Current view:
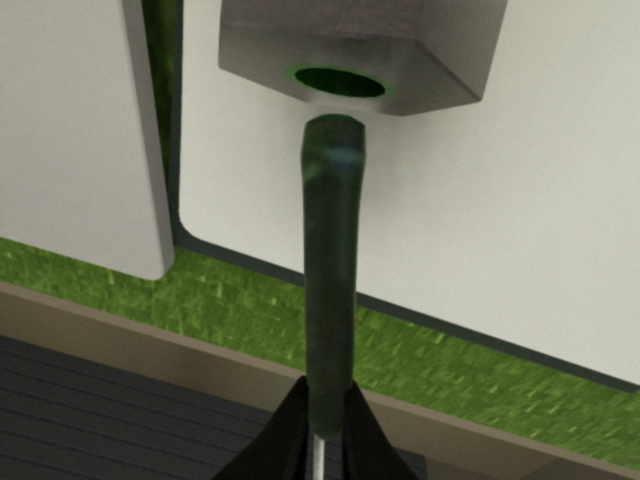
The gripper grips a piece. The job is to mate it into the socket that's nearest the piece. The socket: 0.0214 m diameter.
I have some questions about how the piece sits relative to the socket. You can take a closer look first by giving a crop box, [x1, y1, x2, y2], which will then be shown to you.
[170, 20, 480, 330]
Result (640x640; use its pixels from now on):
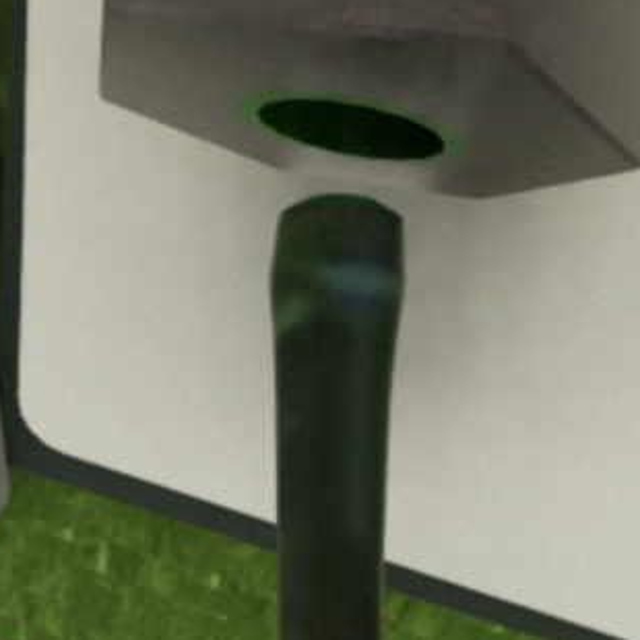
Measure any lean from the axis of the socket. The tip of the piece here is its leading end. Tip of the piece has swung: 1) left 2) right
1
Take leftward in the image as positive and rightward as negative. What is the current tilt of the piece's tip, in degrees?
8.9°
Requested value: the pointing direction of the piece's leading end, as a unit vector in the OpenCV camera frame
[0.02, -0.99, -0.13]
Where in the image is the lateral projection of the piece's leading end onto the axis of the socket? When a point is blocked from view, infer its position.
[340, 194]
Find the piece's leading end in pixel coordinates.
[339, 202]
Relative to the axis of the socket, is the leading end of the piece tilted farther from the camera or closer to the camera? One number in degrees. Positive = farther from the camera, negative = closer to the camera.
+4.4
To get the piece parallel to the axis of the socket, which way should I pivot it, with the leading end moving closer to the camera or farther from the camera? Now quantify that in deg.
4.4° closer
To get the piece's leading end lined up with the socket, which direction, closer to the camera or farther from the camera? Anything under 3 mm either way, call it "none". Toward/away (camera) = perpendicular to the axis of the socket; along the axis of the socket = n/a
Closer
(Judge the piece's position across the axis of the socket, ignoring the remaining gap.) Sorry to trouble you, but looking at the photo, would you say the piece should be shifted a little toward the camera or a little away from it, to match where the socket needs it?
toward
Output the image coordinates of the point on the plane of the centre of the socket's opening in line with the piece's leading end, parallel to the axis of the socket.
[349, 144]
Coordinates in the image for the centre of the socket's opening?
[350, 132]
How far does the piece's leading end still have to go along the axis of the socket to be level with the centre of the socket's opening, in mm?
6.7 mm
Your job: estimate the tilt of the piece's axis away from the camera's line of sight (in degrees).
76.9
